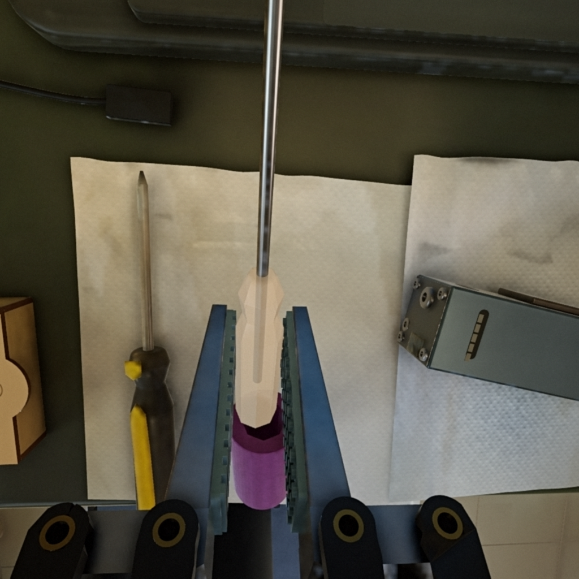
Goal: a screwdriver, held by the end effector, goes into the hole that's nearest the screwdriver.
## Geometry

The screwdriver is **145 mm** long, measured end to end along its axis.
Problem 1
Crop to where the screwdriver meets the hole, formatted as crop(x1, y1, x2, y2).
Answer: crop(170, 290, 350, 470)
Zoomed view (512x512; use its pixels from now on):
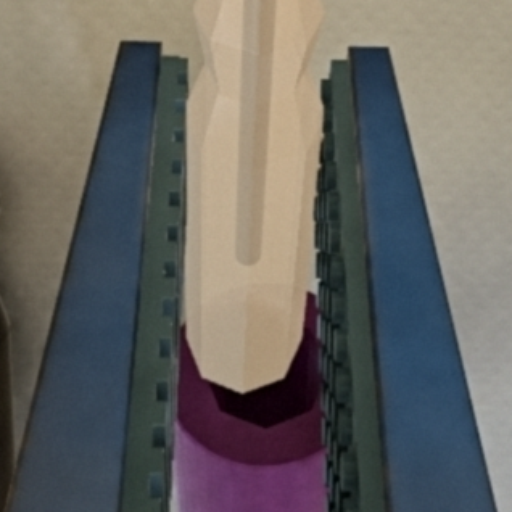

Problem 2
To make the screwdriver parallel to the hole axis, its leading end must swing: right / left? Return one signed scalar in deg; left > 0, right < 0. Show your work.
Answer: Leading end at (243, 345)
50 mm back along its center line: (255, 112)
If it were straight, that would be at (241, 112)
The difference has a component of 13.6 px right
At about 8.99 px/mm, that's 13.6 / 8.99 = 1.5 mm
Its back end leans asin(1.5 / 50) = 2° that way, so its leading end points left
Answer: -2

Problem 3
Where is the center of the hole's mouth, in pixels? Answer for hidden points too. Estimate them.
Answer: (266, 368)

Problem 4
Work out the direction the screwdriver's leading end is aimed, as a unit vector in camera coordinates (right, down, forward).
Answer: [-0.08, 0.72, 0.69]

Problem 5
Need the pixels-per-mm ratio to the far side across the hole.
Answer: 6.3

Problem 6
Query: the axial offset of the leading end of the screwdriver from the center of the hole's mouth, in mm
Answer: 7.4 mm

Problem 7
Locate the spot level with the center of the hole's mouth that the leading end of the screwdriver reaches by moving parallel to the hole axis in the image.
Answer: (244, 371)

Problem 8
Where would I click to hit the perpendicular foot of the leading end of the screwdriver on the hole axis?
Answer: (266, 342)
